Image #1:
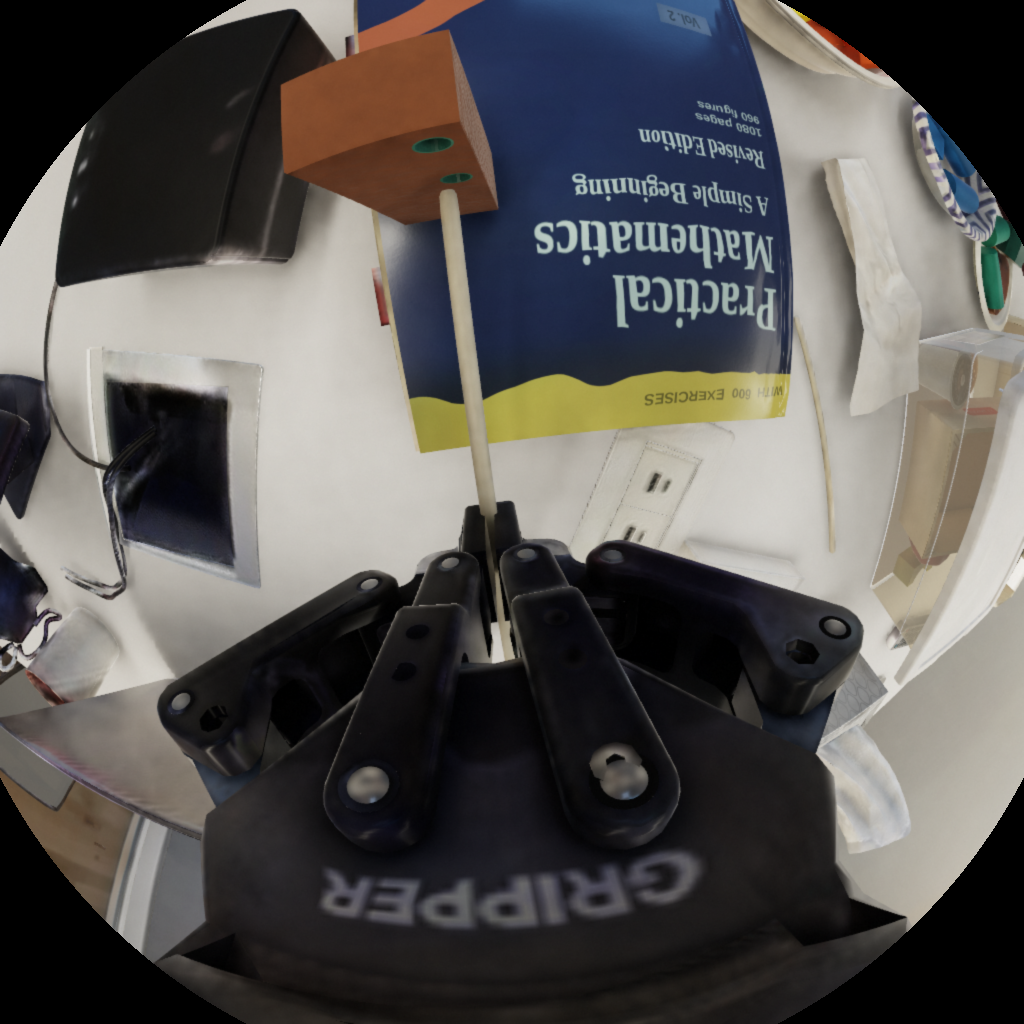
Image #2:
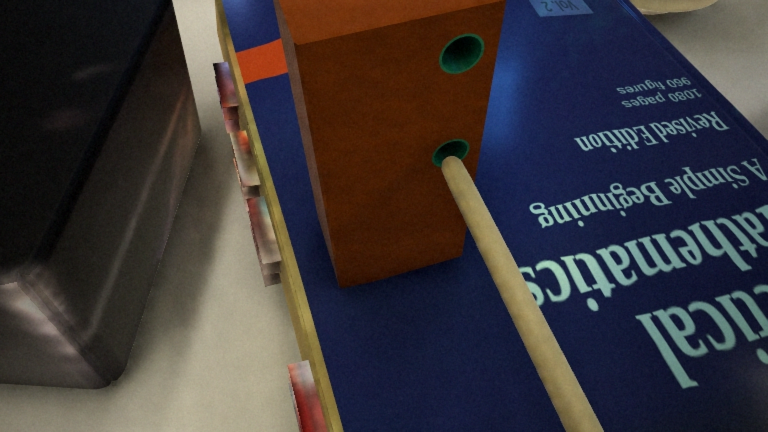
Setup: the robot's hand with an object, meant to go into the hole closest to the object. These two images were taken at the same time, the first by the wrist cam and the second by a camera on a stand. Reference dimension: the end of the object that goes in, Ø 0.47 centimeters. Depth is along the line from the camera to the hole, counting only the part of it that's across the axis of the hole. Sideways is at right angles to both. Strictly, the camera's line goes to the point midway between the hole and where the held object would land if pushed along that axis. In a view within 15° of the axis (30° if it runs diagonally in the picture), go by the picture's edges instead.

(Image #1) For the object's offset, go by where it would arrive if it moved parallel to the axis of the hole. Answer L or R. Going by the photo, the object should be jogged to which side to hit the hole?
R

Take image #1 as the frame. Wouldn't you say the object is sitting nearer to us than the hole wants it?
Yes

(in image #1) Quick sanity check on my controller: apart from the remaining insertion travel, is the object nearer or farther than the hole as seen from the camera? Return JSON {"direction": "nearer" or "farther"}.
{"direction": "nearer"}
